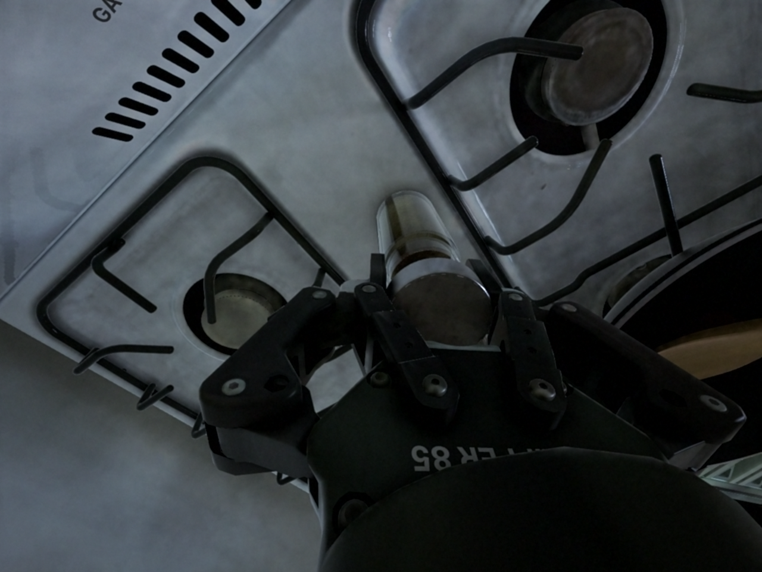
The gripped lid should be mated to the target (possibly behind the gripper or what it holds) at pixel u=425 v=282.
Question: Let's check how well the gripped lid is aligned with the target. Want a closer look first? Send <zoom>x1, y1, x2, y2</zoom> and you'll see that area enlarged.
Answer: <zoom>310, 180, 510, 380</zoom>
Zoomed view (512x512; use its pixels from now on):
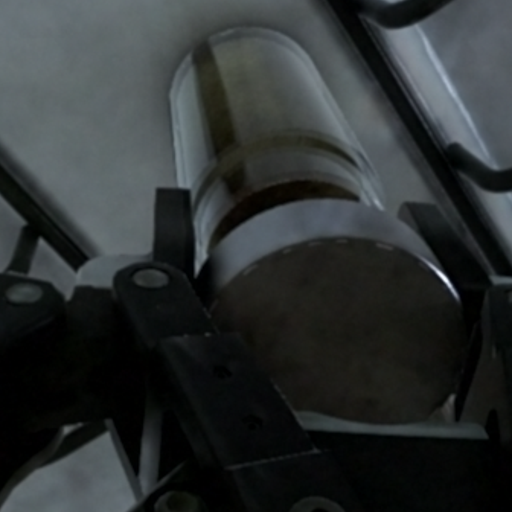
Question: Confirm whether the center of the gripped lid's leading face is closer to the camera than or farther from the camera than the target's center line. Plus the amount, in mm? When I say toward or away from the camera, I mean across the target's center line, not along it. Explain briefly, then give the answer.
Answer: Leading end at (313, 316), target at (295, 262)
Gap along the axis ≈ 20.7 mm
Pushed straight on, it lands at (294, 255)
Its miss has a component of 7.1 px closer to the camera
Scale that way ≈ 4.32 px/mm
Offset = 7.1 / 4.32 = 1.6 mm
Answer: 1.6 mm closer
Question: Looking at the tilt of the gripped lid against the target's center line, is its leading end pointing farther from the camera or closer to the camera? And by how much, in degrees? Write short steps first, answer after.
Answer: Leading end at (313, 316)
10 mm back along its center line: (324, 348)
If it were straight, that would be at (325, 351)
The difference has a component of 3.4 px closer to the camera
At about 4.8 px/mm, that's 3.4 / 4.8 = 0.7 mm
Its rear end leans asin(0.7 / 10) = 4° that way, so its leading end points farther from the camera
Answer: 4° farther
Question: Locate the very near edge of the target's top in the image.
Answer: (268, 176)
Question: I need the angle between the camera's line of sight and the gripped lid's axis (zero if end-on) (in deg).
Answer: 33
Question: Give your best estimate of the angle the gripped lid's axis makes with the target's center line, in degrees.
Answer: 4
